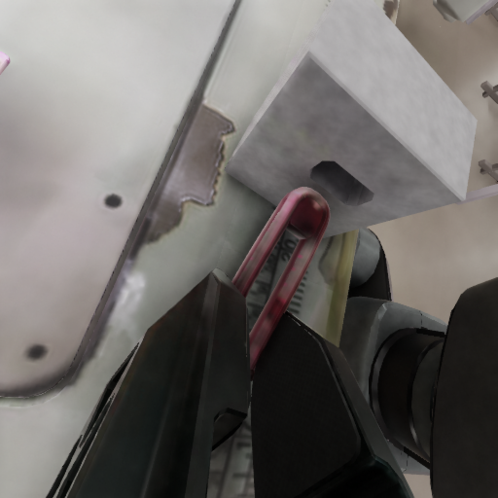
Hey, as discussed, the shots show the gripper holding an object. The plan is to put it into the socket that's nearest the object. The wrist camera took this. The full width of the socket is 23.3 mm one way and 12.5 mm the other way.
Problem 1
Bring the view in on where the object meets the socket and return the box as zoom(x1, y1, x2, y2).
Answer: zoom(200, 90, 480, 370)
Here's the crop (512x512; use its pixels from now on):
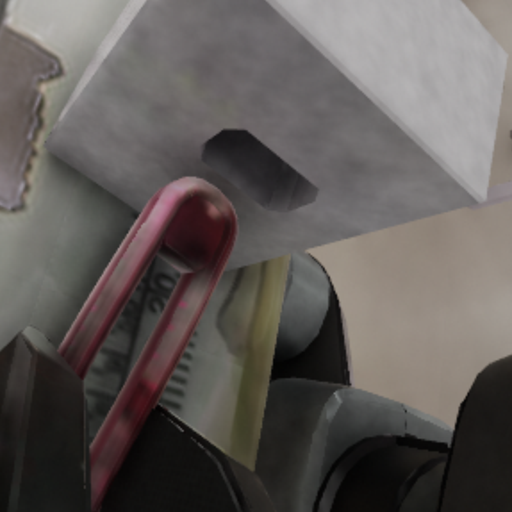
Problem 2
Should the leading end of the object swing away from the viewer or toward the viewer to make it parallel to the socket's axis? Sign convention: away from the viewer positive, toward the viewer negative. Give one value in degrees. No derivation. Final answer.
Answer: +4
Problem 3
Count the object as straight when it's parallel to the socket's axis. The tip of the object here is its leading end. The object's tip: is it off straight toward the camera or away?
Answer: Toward, by 4°.
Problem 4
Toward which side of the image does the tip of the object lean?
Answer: Right
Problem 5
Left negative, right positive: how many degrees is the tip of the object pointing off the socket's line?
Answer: 7°
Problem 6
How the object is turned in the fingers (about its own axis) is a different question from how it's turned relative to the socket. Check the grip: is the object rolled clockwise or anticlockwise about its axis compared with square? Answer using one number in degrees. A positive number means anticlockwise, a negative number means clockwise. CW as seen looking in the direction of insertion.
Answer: -1
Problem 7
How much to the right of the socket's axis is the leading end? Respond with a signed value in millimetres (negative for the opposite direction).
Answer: -7.1
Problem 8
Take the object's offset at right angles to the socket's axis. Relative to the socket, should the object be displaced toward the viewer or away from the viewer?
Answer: Toward the viewer
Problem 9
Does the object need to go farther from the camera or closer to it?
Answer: Closer to the camera, by 4.0 mm.
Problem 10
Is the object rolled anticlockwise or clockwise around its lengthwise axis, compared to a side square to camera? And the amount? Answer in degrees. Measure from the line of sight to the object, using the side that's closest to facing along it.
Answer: 24° clockwise
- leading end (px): (210, 191)
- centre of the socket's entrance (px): (257, 173)
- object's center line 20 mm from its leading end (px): (163, 276)
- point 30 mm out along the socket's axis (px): (207, 313)
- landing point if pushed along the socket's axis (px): (217, 175)
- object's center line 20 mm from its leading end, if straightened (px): (176, 278)
